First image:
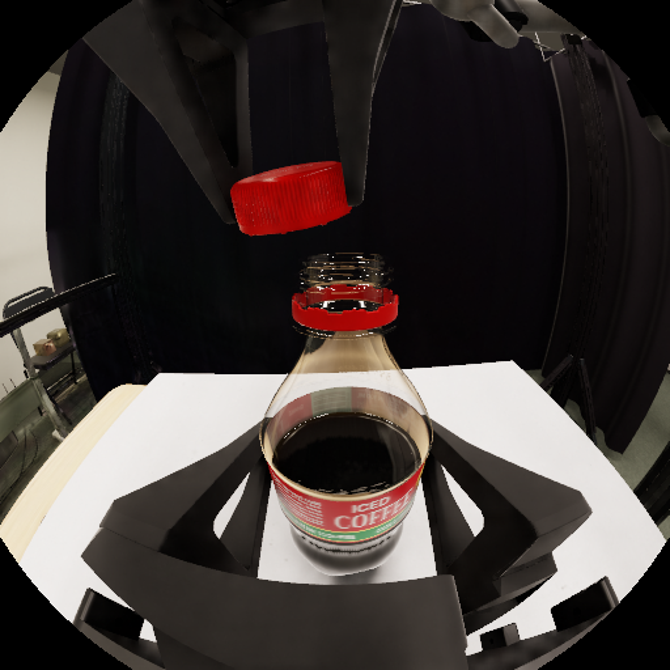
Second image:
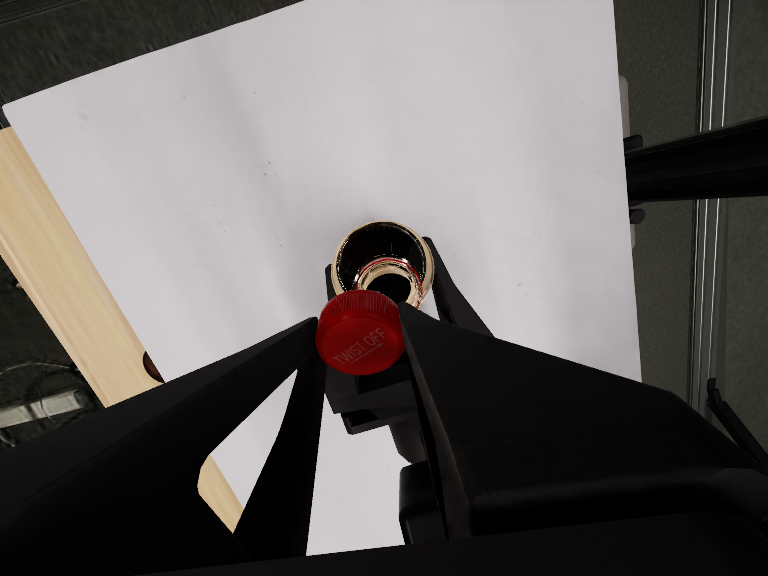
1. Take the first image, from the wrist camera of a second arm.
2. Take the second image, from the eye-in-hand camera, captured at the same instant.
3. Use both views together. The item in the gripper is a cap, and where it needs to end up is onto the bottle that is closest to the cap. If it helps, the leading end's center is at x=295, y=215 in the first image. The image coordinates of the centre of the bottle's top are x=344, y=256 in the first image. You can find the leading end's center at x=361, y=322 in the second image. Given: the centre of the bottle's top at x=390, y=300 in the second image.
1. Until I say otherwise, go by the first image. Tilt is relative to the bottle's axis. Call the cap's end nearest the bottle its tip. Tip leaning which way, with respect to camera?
Away from the camera.

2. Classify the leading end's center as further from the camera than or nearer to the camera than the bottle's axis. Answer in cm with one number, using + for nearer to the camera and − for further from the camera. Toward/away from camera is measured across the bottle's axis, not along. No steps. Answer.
0.06

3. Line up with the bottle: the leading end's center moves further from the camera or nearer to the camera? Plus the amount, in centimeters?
0.06 cm further

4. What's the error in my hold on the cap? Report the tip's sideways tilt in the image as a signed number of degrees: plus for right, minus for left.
6.5°
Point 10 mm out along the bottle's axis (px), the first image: x=343, y=220
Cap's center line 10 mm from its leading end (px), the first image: x=288, y=179
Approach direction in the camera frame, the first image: [0.03, 0.92, 0.40]
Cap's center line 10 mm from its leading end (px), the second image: x=360, y=342
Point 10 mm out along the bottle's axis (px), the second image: x=393, y=308
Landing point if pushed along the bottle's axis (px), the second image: x=362, y=311
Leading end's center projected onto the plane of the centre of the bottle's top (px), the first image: x=297, y=258

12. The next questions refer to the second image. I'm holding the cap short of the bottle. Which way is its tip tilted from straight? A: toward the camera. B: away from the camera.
A

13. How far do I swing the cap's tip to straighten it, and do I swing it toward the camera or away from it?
18.7°, away from the camera
